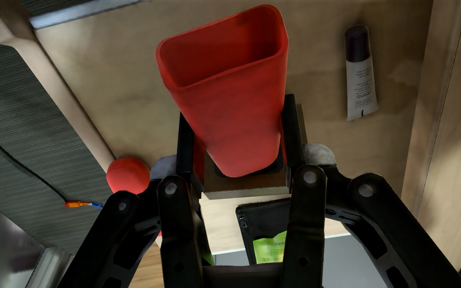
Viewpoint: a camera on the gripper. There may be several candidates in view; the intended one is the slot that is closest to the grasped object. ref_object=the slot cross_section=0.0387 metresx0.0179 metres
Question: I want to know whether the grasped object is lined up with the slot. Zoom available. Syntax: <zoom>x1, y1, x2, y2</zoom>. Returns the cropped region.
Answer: <zoom>70, 0, 320, 250</zoom>
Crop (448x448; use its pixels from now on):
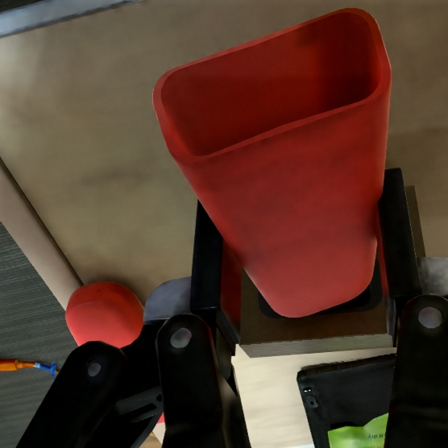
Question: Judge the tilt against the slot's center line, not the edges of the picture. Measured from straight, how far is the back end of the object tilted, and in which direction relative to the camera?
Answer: 3°, away from the camera
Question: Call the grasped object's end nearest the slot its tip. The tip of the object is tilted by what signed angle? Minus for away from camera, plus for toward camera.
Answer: +3°
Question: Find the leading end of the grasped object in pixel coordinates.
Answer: (321, 291)
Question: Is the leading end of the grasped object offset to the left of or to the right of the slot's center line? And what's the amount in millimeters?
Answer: 0 mm
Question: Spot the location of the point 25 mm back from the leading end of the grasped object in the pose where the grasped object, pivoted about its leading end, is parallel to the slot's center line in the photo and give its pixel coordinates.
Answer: (318, 268)
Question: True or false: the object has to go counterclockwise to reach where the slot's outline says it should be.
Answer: False.
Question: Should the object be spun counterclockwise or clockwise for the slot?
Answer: Clockwise
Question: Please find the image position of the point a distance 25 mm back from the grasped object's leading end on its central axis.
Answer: (315, 265)
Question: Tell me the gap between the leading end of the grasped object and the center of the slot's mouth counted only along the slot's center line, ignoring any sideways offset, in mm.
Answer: 4
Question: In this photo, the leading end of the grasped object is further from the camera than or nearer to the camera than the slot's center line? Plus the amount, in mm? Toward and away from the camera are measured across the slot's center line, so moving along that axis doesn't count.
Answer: 4 mm nearer
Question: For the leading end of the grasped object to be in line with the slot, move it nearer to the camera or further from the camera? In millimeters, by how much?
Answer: 4 mm further
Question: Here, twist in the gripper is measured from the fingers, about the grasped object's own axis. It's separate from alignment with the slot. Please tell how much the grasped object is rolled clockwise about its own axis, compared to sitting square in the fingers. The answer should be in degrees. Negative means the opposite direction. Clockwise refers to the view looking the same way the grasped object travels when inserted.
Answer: -16
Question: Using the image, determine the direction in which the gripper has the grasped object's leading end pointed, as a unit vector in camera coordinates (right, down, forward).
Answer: [0.14, 0.40, 0.91]
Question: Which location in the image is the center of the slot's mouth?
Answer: (320, 286)
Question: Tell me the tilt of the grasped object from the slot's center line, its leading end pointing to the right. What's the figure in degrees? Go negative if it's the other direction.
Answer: 2
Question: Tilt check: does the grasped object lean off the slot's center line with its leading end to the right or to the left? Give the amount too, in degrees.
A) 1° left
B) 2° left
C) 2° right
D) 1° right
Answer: C
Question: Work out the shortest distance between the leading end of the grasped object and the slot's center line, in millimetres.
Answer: 4
